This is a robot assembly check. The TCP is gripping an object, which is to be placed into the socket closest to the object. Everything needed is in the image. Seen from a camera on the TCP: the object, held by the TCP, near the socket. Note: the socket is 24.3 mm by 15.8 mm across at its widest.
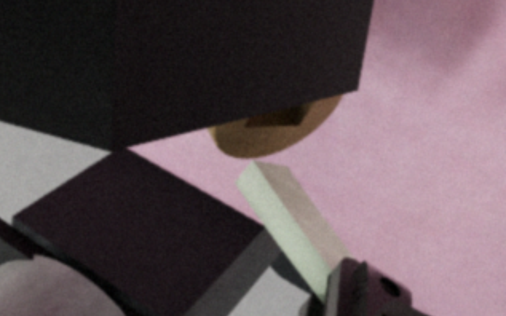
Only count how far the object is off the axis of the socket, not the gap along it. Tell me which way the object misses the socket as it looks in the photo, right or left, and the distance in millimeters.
Left, 17 millimeters

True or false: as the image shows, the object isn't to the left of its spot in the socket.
False

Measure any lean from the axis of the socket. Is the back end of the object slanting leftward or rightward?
It slants rightward.

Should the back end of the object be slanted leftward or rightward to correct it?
It should be slanted leftward.

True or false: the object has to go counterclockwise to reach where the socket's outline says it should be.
True.
